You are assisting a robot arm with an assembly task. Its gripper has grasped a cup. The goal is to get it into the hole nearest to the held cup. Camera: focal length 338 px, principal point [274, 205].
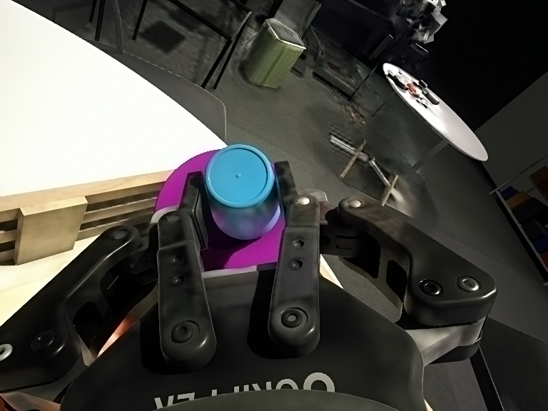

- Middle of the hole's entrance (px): [225, 213]
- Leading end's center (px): [246, 205]
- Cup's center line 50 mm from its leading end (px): [238, 177]
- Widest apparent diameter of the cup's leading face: 69 px
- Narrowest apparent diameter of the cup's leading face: 66 px
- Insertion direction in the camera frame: [-0.02, 0.27, 0.96]
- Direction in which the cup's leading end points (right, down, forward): [-0.01, 0.25, 0.97]
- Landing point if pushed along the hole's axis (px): [246, 207]
